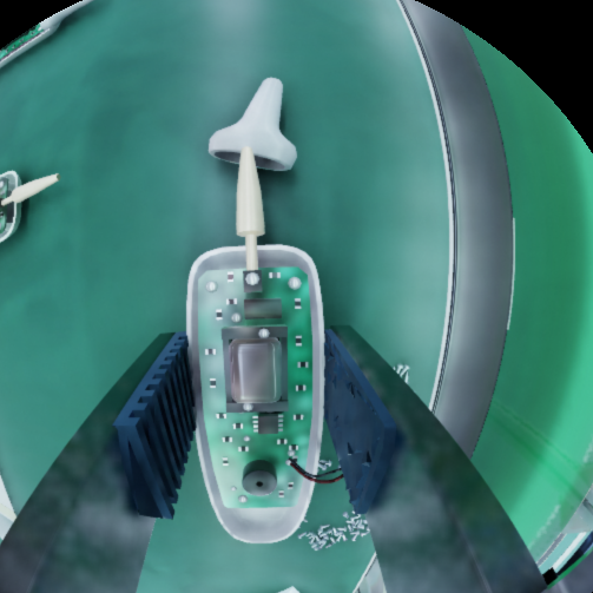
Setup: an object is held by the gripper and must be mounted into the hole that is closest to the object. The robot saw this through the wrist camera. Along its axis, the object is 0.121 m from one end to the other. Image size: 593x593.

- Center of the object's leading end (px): (246, 149)
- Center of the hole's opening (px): (249, 159)
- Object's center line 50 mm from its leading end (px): (255, 337)
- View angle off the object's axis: 58°
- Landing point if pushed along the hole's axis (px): (249, 141)
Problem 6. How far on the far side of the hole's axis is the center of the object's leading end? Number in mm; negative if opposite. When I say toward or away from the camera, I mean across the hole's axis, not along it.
-14
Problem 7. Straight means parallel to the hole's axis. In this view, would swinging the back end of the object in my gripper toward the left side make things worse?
No
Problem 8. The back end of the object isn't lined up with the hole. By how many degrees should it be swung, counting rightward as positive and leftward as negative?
-15°
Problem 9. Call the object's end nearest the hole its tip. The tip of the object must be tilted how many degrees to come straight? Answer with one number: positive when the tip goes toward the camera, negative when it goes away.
+9°
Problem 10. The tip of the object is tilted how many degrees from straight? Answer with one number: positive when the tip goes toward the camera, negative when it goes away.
-9°
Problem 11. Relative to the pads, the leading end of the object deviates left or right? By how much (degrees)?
0°
